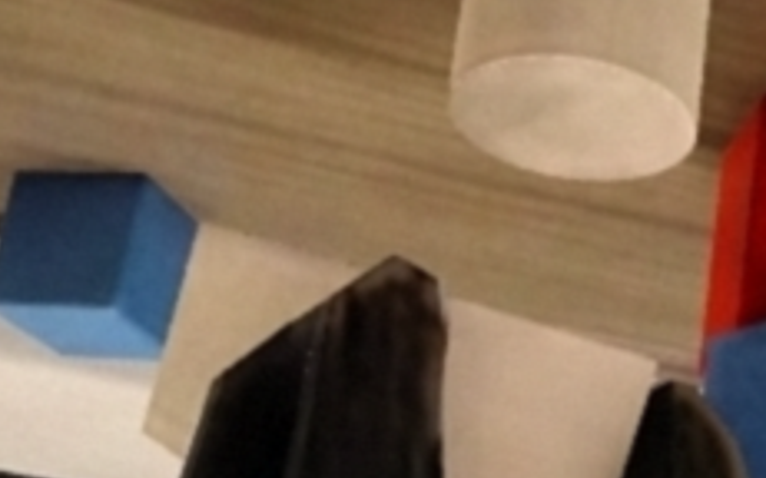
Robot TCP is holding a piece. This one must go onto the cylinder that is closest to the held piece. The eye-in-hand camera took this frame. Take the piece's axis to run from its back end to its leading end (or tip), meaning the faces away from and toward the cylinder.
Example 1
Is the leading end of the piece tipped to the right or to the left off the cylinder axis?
right
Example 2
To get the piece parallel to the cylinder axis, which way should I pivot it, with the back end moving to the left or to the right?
right
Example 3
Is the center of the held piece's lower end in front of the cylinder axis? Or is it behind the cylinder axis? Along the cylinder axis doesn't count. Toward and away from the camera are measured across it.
behind
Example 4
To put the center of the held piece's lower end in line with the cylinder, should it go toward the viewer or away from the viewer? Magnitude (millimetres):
toward, 8.3 mm
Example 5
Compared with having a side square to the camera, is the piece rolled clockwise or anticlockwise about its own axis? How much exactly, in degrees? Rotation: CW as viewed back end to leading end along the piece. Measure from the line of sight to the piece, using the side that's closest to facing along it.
clockwise, 31°
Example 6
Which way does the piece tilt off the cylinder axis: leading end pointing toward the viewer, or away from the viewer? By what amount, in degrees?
toward, 19°
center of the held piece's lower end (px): x=407, y=283
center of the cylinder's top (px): x=570, y=126
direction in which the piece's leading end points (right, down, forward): [0.30, -0.95, -0.06]
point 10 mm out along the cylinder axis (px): x=560, y=204
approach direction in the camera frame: [0.13, -0.95, 0.27]
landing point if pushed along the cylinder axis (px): x=430, y=137
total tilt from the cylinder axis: 21°
